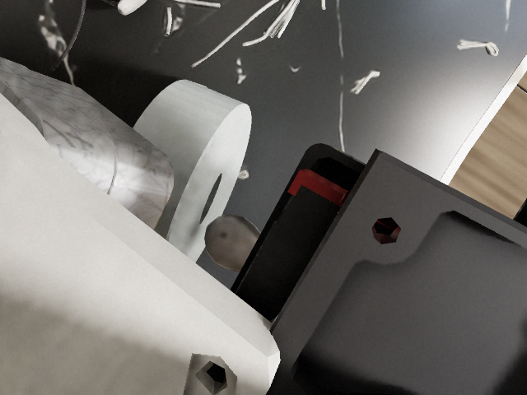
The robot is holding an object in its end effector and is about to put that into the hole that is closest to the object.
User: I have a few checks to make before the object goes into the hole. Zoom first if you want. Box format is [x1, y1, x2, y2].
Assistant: [130, 140, 300, 310]
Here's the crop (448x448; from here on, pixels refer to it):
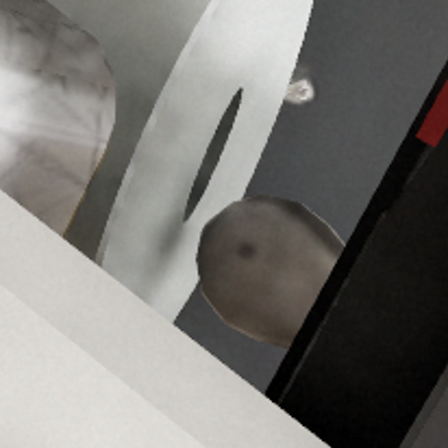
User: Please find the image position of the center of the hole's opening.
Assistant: [213, 154]
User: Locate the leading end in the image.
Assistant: [207, 227]
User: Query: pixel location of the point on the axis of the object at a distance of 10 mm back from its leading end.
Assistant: [270, 269]
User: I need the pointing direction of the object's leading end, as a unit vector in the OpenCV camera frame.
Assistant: [-0.80, -0.50, 0.32]
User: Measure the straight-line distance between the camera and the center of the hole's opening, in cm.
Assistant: 16.1 cm
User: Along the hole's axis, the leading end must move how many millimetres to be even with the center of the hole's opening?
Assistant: 3.4 mm
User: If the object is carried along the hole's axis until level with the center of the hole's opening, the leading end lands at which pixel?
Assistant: [183, 216]
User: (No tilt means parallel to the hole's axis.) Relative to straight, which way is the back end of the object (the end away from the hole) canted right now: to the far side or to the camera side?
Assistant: Camera side
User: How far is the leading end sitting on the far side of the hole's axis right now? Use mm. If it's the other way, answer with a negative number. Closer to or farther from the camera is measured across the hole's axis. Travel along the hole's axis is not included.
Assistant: -0.9
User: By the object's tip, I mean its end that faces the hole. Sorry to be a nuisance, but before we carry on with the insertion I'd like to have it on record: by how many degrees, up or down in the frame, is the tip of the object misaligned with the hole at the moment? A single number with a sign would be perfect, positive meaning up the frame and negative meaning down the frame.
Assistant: +9°
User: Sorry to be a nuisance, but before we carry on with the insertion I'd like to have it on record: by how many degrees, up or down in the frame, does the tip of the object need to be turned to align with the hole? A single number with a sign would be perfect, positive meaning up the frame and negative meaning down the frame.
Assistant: -9°
